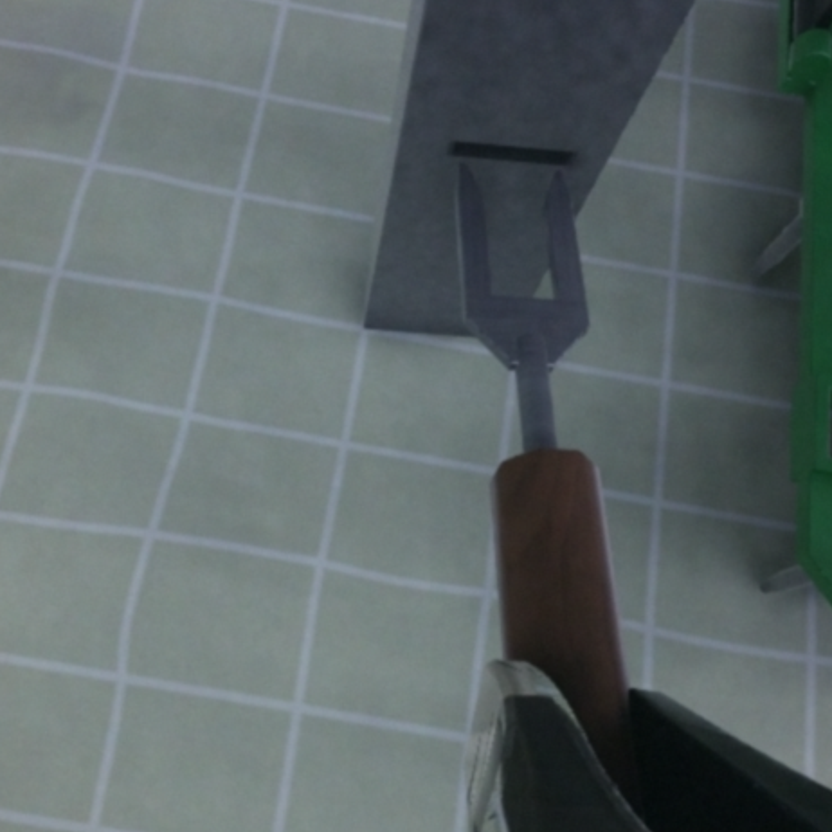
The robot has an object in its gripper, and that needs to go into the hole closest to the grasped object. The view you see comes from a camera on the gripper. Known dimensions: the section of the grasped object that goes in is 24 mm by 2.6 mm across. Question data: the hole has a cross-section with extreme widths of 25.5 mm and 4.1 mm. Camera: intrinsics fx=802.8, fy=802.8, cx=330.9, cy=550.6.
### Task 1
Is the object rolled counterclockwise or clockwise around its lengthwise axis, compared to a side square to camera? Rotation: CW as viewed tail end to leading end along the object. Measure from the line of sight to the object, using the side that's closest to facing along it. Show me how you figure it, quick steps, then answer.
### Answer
Across its leading end, its midline runs from [457, 166] to [561, 175]
Square to the camera, that would run from [456, 183] to [564, 158]
So it's rolled about 21° clockwise
Answer: Clockwise
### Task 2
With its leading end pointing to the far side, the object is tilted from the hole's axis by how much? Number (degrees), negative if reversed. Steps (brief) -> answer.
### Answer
If it were straight, the object would be seen about 50° from end-on
It's seen about 41° from end-on
Its tail end leans 50 - 41 = 9° to the near side, so its leading end points to the far side
Answer: 9
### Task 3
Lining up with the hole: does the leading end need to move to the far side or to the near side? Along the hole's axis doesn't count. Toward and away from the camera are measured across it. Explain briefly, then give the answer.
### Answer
Leading end at [509, 171], hole at [511, 153]
Gap along the axis ≈ 5.8 mm
Pushed straight in, it lands at [509, 148]
Its miss has a component of 6.0 px to the near side
Scale that way ≈ 3.4 px/mm
Offset = 6.0 / 3.4 = 1.8 mm
Answer: Far side
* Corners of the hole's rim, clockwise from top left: [455, 141], [573, 152], [567, 165], [451, 155]
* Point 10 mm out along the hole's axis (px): [512, 193]
